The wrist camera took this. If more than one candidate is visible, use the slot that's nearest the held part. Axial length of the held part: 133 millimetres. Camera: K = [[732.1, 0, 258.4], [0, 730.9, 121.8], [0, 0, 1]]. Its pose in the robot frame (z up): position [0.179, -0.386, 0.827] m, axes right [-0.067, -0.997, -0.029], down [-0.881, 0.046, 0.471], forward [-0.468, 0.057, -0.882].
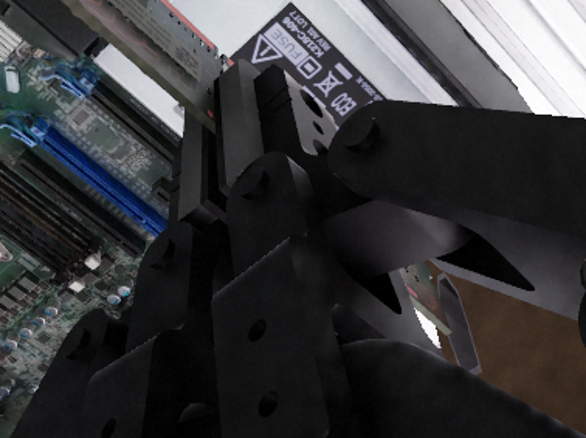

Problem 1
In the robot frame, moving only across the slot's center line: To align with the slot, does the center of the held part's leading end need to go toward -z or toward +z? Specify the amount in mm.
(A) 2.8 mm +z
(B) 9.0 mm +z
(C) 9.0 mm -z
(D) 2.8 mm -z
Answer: C
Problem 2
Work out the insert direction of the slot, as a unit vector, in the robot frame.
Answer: [-0.76, -0.65, 0.00]
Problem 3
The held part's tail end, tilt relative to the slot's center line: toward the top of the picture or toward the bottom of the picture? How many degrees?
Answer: 0 degrees
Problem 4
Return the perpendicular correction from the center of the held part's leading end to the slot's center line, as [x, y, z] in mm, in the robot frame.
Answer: [-4.4, 5.2, -9.0]
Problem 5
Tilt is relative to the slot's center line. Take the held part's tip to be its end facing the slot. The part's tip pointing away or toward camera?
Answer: away
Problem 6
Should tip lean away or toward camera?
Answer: toward
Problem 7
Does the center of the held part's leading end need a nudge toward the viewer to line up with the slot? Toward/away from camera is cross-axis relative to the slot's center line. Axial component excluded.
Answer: no
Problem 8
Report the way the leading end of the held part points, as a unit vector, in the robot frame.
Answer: [-0.78, -0.62, -0.10]
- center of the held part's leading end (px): (431, 283)
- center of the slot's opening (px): (455, 321)
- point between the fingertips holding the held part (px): (250, 127)
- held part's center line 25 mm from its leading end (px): (367, 224)
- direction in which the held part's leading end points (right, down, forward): [0.67, 0.61, 0.42]
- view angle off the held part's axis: 47 degrees
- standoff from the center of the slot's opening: 21.2 mm
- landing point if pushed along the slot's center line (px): (485, 332)
